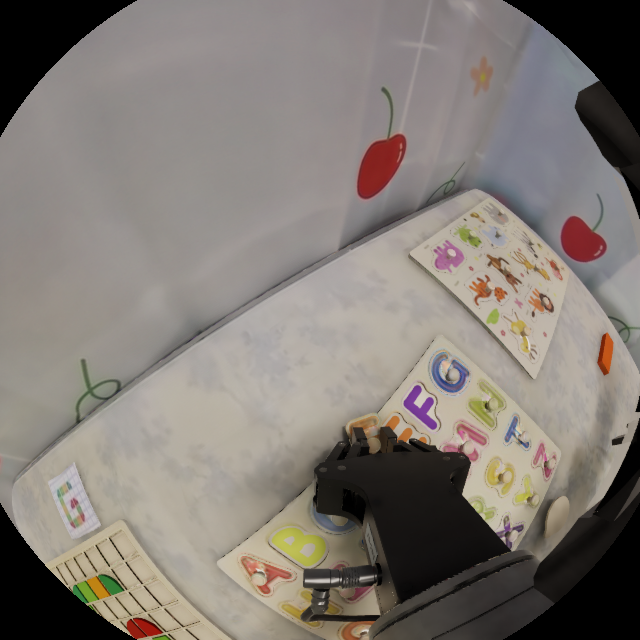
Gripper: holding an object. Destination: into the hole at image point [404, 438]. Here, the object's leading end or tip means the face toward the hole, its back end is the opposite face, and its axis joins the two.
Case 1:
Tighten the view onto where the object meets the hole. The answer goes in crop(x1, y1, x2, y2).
crop(270, 310, 480, 520)
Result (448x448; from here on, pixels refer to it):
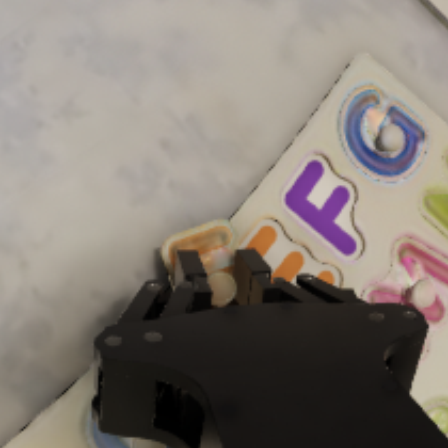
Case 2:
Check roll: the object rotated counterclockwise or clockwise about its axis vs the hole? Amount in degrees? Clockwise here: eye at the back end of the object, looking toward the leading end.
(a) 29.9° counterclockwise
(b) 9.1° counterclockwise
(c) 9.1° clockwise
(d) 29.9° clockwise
d
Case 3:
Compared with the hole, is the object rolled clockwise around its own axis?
Yes
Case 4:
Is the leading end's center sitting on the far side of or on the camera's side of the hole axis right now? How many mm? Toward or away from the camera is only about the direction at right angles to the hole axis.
Camera's side, 31.1 mm
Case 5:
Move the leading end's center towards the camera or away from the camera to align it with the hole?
Away
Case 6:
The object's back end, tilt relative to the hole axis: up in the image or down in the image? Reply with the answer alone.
Up
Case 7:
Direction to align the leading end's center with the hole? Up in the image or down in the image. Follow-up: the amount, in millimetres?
Up, 0.5 mm
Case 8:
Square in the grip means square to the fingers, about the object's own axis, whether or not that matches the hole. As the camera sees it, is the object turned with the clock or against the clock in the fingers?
against
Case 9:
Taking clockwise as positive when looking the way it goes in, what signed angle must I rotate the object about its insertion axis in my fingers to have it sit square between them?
20.3°
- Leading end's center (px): (214, 283)
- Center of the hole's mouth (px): (286, 274)
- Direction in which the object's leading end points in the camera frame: [-0.04, 0.54, 0.84]
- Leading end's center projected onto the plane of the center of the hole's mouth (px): (210, 283)
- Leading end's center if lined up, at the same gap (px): (292, 273)
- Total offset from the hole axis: 31.1 mm
